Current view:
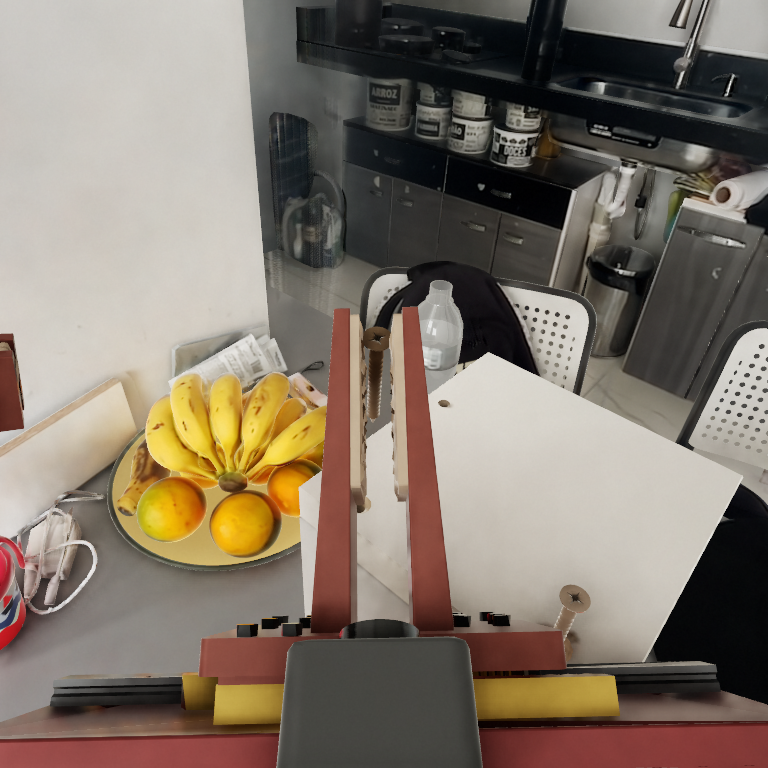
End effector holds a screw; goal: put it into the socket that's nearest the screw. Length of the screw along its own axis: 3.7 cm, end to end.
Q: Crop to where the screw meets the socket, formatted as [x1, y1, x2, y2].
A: [170, 230, 480, 540]
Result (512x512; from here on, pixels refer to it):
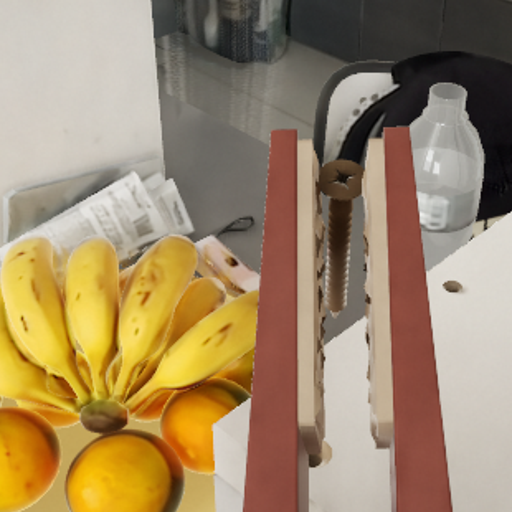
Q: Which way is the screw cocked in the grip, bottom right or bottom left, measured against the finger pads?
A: left
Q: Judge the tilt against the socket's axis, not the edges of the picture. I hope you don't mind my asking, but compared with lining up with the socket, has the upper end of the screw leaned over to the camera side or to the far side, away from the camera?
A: Camera side
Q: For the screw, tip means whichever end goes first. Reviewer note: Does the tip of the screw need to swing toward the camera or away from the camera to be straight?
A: The tip needs to swing 16.0° toward the camera.
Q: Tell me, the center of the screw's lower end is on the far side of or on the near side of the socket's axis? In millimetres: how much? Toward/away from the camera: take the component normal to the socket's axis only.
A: near side, 0.2 mm
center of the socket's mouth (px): [312, 453]
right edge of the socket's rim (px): [329, 453]
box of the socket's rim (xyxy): [296, 440, 329, 466]
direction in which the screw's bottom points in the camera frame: [-0.05, 0.59, 0.80]
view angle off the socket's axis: 40.7 degrees
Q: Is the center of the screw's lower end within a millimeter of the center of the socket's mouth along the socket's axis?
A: no
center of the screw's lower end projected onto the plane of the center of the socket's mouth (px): [327, 454]
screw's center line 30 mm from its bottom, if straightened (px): [342, 170]
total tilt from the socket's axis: 16.0 degrees
